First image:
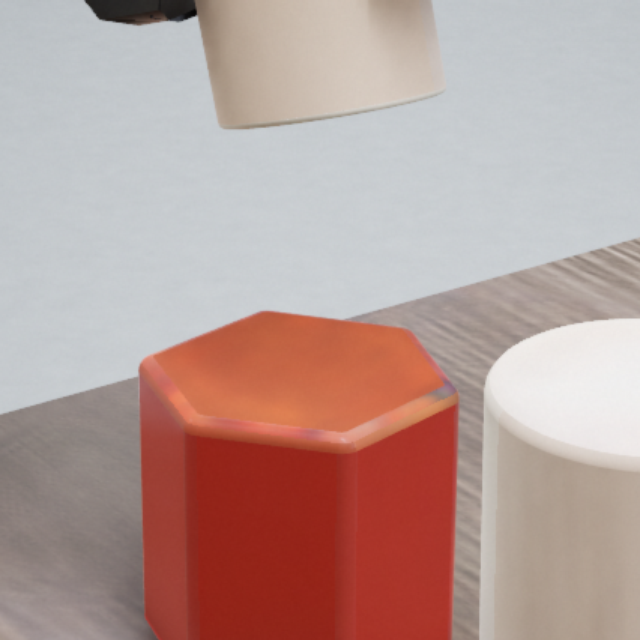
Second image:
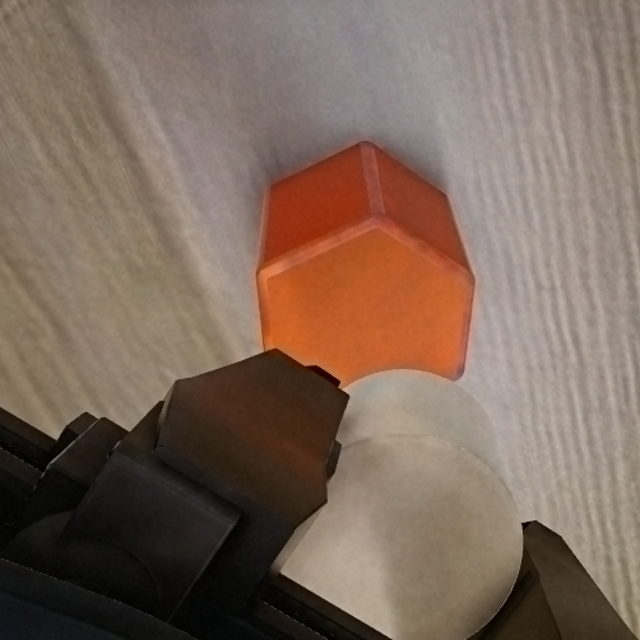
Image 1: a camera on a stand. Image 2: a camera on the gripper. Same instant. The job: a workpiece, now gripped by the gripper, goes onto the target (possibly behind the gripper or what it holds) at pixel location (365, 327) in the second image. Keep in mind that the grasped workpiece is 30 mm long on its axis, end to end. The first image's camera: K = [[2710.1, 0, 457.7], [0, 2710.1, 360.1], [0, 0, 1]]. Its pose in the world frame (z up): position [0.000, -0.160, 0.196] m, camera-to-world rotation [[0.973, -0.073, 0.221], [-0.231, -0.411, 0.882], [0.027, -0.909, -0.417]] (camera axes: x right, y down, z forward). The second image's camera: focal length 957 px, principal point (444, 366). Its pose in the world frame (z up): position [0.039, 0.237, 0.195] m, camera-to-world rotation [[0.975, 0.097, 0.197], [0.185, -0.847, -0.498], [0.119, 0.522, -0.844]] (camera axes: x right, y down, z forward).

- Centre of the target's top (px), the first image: (297, 369)
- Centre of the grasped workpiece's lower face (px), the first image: (333, 109)
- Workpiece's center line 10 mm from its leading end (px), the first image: (319, 30)
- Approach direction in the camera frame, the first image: [-0.03, 0.91, 0.42]
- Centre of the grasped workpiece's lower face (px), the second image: (403, 463)
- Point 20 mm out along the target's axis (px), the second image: (371, 388)
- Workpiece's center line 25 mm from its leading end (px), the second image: (404, 532)
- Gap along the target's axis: 36.3 mm
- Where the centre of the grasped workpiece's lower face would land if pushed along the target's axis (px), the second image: (386, 340)
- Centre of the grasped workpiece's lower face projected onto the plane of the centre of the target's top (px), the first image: (331, 373)
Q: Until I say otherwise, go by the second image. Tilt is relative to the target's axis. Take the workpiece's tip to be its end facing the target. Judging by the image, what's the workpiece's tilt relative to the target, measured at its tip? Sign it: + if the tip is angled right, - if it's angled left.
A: 3°
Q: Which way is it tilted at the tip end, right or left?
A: right
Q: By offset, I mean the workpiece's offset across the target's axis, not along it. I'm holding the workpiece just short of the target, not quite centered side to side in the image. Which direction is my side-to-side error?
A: Rightward.
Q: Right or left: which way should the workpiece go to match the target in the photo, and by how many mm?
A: Left, 3.4 mm
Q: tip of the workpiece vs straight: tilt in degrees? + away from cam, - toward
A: +18°
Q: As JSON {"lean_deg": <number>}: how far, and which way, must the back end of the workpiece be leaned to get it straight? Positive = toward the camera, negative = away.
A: {"lean_deg": -18}
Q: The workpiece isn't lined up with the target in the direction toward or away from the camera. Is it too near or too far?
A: Too far
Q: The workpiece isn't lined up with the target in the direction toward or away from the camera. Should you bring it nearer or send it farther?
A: Nearer
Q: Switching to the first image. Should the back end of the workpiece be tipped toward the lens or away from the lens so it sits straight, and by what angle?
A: Toward the lens, 15°
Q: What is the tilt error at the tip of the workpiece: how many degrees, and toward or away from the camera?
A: 15° toward the camera
